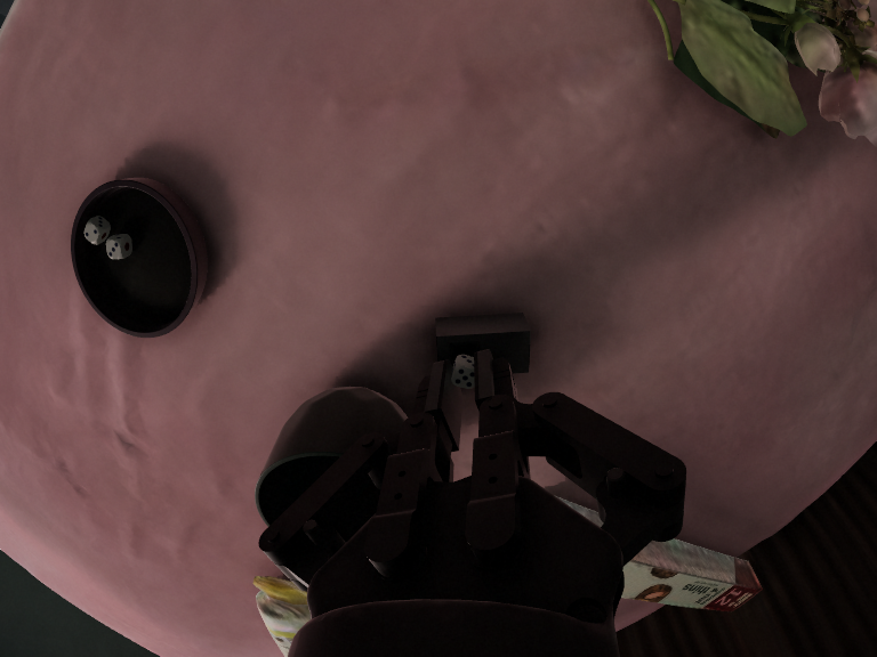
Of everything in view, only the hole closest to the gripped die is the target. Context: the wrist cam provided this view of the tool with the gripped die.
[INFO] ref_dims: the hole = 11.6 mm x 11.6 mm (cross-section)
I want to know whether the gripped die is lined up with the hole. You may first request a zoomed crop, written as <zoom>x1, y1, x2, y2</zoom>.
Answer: <zoom>420, 300, 540, 420</zoom>
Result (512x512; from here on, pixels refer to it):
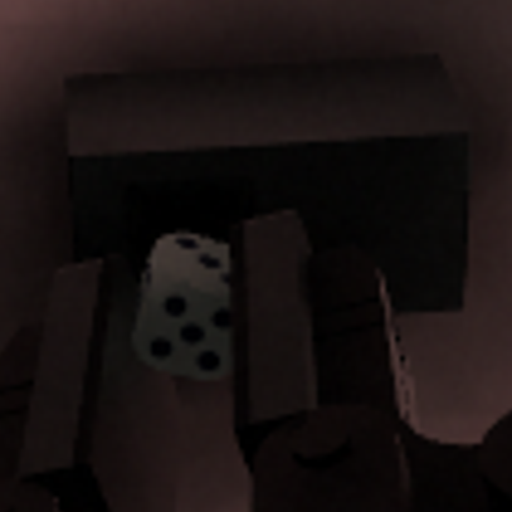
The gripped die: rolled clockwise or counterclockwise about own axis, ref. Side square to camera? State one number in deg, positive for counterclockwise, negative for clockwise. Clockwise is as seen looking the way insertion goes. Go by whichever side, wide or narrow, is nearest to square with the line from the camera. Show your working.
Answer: Across its leading end, its midline runs from (145, 266) to (245, 293)
Square to the camera, that would run from (143, 276) to (247, 283)
So it's rolled about 13° clockwise
So: -13
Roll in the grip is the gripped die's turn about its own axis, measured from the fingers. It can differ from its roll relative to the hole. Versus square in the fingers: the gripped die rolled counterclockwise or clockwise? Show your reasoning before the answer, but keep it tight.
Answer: Across its leading end, its midline runs from (145, 266) to (245, 293)
Square in the fingers, that would run from (146, 292) to (245, 267)
So it's rolled about 33° clockwise
So: clockwise
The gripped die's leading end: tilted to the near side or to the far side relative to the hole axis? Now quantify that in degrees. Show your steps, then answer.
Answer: Leading end at (195, 279)
10 mm back along its center line: (192, 330)
If it were straight, that would be at (203, 332)
The difference has a component of 3.5 px to the near side
At about 8.53 px/mm, that's 3.5 / 8.53 = 0.4 mm
Its rear end leans asin(0.4 / 10) = 2° that way, so its leading end points to the far side
So: far side, 2°
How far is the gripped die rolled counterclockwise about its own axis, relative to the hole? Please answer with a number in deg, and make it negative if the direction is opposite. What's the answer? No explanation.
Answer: -18
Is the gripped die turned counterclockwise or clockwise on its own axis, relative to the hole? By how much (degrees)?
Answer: clockwise, 18°
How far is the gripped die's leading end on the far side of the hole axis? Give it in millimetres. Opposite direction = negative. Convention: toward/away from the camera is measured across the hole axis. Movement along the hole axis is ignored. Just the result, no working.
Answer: 0.3
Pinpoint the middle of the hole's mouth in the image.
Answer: (190, 236)
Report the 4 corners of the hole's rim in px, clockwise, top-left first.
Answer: (133, 191), (243, 185), (244, 279), (137, 286)
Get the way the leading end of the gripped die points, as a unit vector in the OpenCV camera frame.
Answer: [0.09, -0.42, 0.90]
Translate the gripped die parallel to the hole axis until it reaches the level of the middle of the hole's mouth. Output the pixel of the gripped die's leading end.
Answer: (189, 238)
